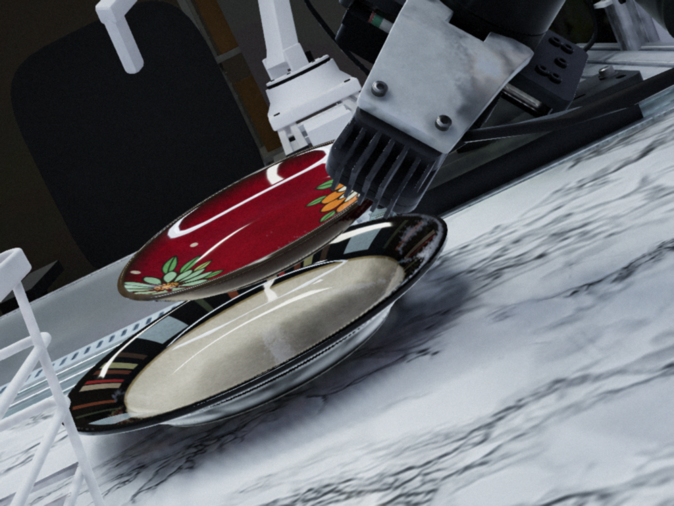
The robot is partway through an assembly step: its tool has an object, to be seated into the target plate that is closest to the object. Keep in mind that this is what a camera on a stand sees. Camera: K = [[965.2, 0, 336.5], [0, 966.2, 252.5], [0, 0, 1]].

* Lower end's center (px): (277,241)
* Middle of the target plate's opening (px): (252,310)
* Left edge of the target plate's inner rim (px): (69,402)
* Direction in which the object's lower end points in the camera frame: [0.43, 0.84, 0.32]
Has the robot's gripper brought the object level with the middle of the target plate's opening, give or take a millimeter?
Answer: No
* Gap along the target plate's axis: 29.6 mm
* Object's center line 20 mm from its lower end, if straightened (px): (260,207)
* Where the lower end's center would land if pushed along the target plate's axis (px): (301,291)
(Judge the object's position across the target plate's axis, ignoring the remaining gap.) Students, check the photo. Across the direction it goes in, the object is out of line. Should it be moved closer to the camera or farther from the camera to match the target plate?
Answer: Farther
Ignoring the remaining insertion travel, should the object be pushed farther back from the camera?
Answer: Yes.
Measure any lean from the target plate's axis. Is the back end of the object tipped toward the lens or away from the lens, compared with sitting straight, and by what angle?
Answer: Toward the lens, 6.0°
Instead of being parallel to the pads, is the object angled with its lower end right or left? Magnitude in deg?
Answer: Right, 51.8°
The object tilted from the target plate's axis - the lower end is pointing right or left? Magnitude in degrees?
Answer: Right, 1.8°
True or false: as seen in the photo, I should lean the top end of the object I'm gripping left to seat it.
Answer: False
